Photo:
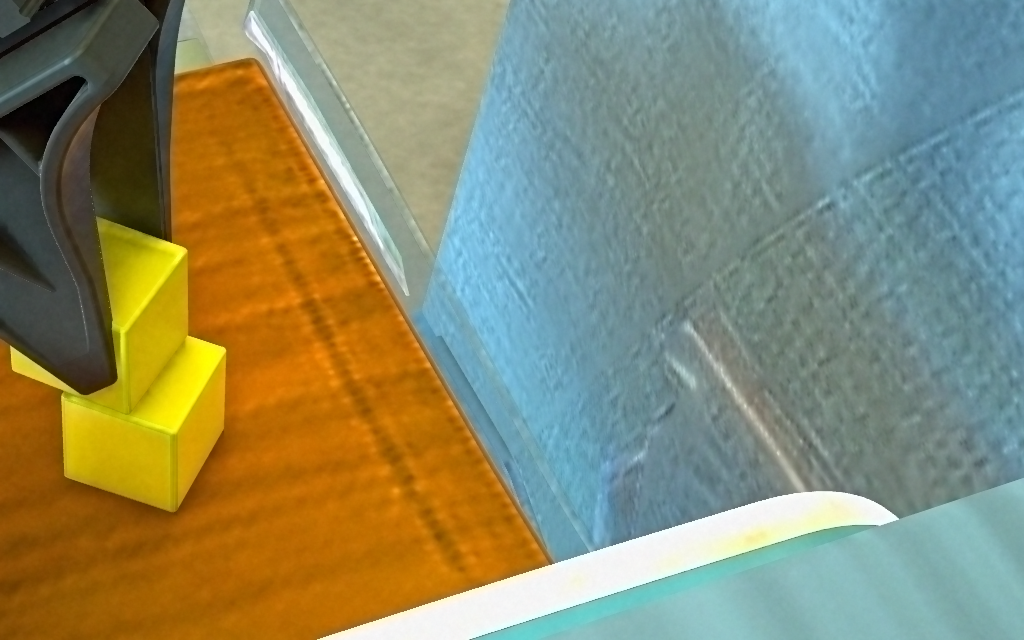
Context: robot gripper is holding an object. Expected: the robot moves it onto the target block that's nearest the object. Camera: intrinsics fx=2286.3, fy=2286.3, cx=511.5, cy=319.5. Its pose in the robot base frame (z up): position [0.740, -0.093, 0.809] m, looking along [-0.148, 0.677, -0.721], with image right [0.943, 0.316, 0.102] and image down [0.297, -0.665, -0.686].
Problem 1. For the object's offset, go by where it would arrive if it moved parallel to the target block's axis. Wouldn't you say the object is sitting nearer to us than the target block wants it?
No

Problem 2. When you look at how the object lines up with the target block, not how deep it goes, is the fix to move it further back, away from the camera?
No

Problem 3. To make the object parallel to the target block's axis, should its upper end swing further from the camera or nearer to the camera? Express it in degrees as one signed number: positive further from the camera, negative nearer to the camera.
1

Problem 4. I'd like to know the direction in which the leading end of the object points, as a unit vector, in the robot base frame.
[0.00, 0.02, -1.00]

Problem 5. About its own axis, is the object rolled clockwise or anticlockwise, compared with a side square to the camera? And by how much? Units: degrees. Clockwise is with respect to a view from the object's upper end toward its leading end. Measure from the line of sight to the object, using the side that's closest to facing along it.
clockwise, 32°

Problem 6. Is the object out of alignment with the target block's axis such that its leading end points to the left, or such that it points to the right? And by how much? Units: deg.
right, 1°

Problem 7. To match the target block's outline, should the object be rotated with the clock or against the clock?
against

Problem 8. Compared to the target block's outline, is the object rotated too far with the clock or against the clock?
with

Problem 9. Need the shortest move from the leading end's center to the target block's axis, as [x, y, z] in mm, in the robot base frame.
[11.1, -0.3, 0.0]
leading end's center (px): (101, 352)
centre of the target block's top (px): (144, 370)
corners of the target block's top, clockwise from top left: (115, 309), (228, 346), (175, 434), (58, 396)
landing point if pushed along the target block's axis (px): (101, 355)
